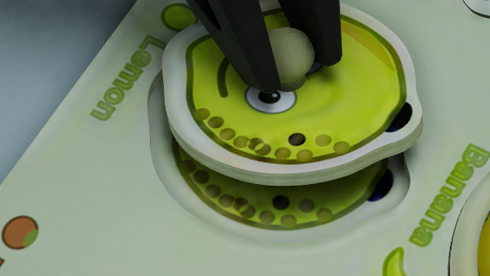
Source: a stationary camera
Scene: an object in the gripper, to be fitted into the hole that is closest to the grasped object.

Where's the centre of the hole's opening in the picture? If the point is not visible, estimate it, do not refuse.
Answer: (276, 136)
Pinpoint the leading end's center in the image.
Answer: (290, 94)
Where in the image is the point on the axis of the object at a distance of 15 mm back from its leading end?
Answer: (283, 43)
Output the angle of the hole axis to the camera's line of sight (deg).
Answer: 32 deg
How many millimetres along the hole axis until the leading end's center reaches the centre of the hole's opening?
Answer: 8 mm
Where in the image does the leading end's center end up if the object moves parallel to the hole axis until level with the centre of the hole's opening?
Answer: (290, 114)
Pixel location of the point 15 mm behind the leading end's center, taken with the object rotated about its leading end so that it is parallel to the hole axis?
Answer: (290, 54)
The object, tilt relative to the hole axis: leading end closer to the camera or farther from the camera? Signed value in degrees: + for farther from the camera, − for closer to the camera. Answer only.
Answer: -11
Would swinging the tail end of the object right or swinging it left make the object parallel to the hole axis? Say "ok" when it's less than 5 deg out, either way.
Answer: Right
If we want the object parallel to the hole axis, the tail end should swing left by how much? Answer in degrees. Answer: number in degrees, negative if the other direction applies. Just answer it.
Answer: -6
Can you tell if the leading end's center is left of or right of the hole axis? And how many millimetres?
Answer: Right, 3 mm
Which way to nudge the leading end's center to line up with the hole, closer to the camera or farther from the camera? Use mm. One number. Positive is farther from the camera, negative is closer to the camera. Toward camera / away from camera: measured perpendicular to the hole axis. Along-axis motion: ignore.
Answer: -5
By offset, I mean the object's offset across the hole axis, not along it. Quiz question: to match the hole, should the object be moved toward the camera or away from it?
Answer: Toward it
